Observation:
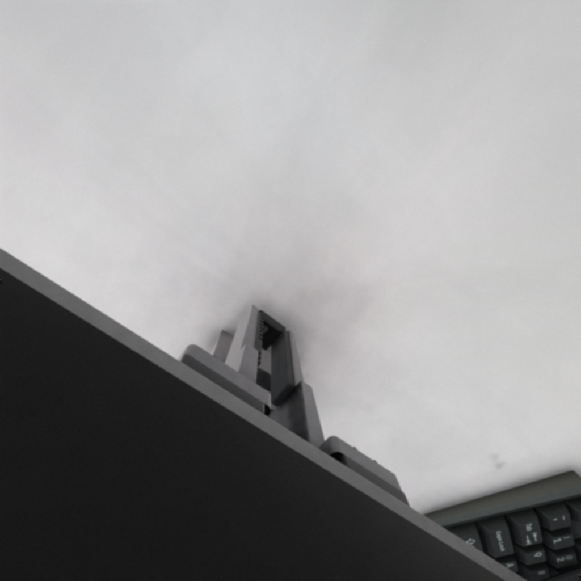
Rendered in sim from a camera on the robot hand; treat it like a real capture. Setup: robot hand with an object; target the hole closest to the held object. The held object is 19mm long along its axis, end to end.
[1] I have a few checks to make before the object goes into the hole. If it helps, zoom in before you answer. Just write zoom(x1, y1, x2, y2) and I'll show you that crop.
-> zoom(190, 290, 330, 430)
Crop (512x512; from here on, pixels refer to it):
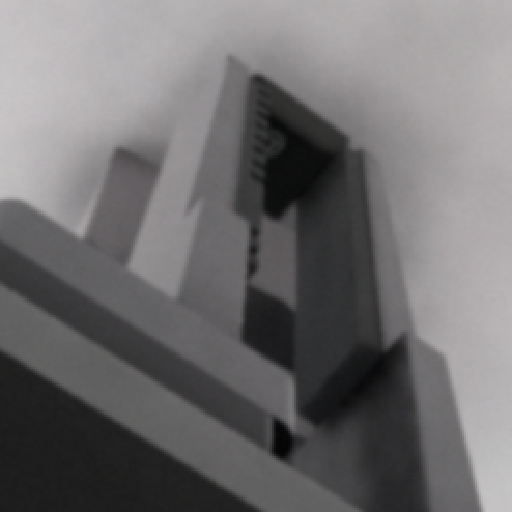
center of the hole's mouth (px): x=260, y=321
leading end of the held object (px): x=229, y=195
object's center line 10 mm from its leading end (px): x=270, y=149
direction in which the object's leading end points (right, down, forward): [-0.63, 0.73, 0.28]
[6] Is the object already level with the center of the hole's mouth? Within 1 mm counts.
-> no
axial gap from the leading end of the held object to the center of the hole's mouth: 10.1 mm
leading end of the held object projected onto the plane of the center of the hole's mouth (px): x=198, y=247
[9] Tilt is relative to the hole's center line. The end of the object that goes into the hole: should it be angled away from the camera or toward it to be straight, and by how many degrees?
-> Toward the camera, 2°
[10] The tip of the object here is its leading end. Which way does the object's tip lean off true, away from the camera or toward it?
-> Away
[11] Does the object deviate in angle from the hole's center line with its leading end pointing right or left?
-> left
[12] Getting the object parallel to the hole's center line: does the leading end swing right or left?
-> right
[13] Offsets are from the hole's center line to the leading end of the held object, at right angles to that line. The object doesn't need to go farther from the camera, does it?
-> No, it doesn't.
